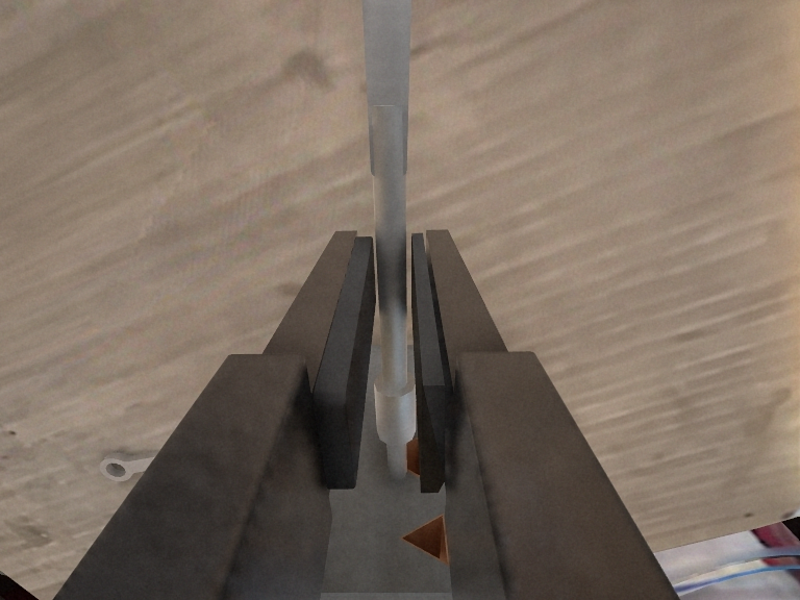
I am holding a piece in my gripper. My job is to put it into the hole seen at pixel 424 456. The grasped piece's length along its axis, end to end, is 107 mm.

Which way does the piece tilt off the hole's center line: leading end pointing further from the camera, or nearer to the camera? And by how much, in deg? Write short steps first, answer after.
If it were straight, the piece would be seen about 42° from end-on
It's seen about 36° from end-on
Its rear end leans 42 - 36 = 6° nearer to the camera, so its leading end points further from the camera
Answer: 6° further
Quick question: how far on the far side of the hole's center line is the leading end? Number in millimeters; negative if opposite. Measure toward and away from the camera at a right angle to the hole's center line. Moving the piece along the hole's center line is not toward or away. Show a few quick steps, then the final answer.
Leading end at [397, 471], hole at [424, 456]
Gap along the axis ≈ 1.4 mm
Pushed straight in, it lands at [397, 475]
Its miss has a component of 19.7 px nearer to the camera
Scale that way ≈ 3.01 px/mm
Offset = 19.7 / 3.01 = 6.5 mm
Answer: -6.5
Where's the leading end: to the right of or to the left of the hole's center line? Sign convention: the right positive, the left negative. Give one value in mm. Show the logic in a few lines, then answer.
Leading end at [397, 471], hole at [424, 456]
Gap along the axis ≈ 1.4 mm
Pushed straight in, it lands at [397, 475]
Its miss has a component of 26.9 px to the left
Scale that way ≈ 3.77 px/mm
Offset = 26.9 / 3.77 = 7.1 mm
Answer: -7.1
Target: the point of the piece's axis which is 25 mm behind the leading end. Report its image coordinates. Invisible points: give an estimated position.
[395, 399]
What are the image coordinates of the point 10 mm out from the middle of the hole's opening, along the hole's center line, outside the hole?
[425, 427]
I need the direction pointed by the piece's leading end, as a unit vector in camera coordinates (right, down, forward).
[0.01, 0.87, 0.50]
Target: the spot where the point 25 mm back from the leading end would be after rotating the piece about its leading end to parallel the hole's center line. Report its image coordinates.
[396, 391]
